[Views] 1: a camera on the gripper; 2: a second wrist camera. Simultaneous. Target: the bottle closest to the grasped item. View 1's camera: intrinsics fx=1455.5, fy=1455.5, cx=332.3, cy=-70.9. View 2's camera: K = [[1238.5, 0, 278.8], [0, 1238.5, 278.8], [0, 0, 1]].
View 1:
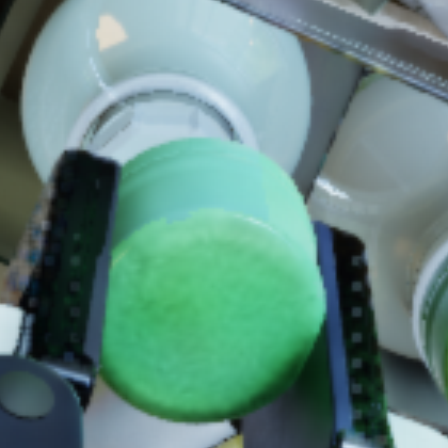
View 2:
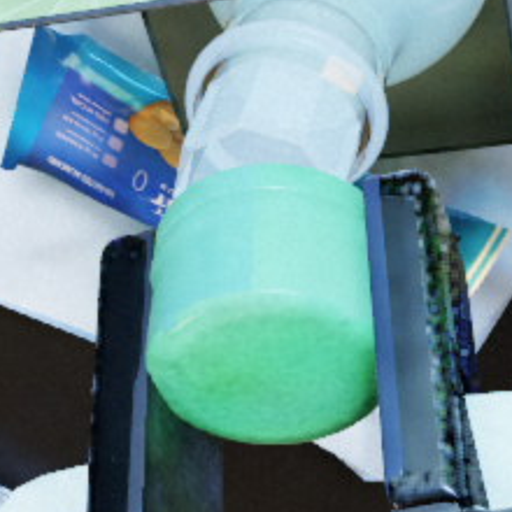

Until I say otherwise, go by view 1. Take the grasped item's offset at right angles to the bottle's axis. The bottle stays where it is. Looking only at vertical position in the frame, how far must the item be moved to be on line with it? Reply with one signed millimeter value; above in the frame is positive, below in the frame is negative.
+1 mm

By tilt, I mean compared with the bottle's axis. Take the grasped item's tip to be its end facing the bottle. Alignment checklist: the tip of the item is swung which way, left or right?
left

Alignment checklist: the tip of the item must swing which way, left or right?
right

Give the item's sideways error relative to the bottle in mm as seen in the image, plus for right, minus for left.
+5 mm

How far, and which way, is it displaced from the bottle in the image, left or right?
5 mm right

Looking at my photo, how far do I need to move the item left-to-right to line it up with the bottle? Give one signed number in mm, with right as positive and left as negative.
-5 mm

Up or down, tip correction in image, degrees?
Down 11.9°
